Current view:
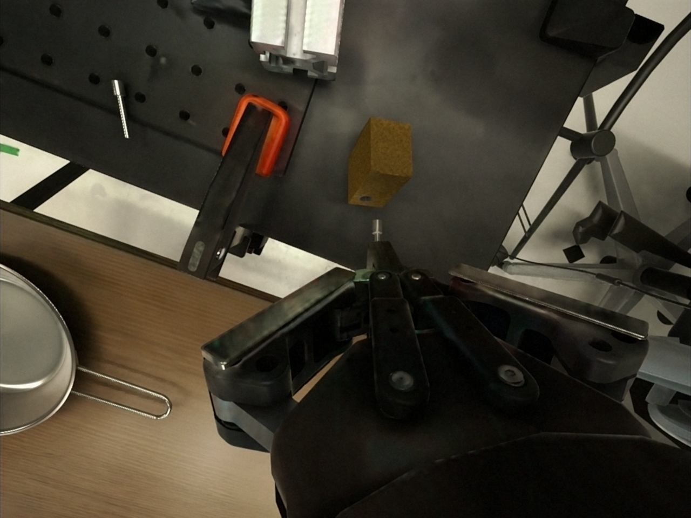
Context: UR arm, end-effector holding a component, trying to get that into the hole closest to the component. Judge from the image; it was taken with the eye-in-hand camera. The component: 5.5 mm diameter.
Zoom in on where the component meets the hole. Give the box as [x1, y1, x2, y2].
[340, 160, 440, 260]
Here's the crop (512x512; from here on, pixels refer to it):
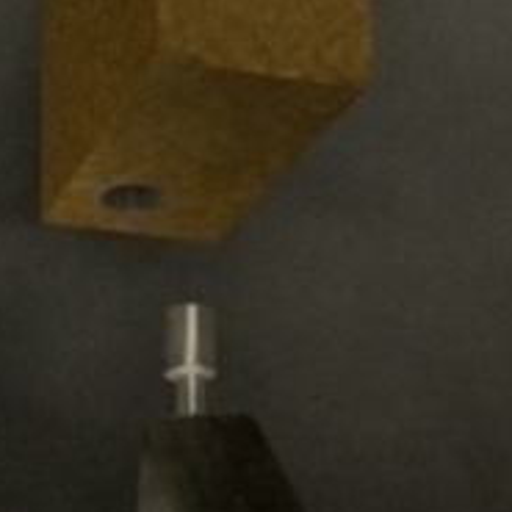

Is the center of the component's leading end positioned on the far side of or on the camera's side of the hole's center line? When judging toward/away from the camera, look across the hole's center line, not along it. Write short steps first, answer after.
Leading end at (188, 311), hole at (132, 197)
Gap along the axis ≈ 12.5 mm
Pushed straight in, it lands at (187, 205)
Its miss has a component of 8.5 px away from the camera
Scale that way ≈ 3.69 px/mm
Offset = 8.5 / 3.69 = 2.3 mm
So: far side
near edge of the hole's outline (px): (131, 184)
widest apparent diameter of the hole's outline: 65 px
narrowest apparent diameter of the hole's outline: 27 px
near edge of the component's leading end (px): (189, 302)
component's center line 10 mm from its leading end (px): (190, 398)
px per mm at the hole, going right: 9.1
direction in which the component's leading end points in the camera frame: [0.00, -0.97, 0.22]
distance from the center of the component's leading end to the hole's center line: 6.5 mm
